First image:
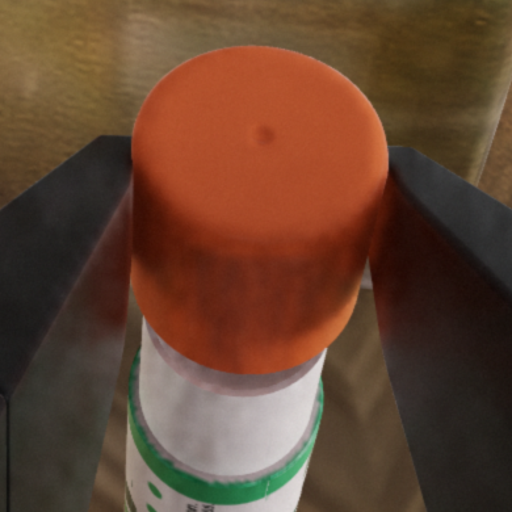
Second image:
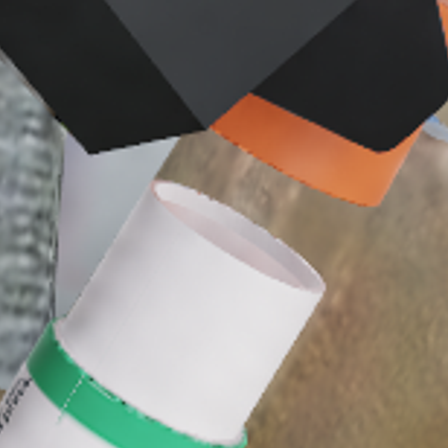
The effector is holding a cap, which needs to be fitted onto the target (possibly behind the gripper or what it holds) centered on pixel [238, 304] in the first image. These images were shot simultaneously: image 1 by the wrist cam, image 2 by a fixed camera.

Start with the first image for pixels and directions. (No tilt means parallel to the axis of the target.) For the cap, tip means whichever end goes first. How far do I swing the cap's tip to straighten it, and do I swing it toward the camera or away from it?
2°, toward the camera

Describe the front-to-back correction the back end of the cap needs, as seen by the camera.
Leaning away from the camera

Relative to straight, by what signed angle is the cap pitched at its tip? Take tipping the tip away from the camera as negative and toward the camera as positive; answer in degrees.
-2°

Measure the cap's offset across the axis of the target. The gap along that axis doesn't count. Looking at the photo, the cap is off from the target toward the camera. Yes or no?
Yes

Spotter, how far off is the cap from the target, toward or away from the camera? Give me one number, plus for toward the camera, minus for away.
+1.6 mm
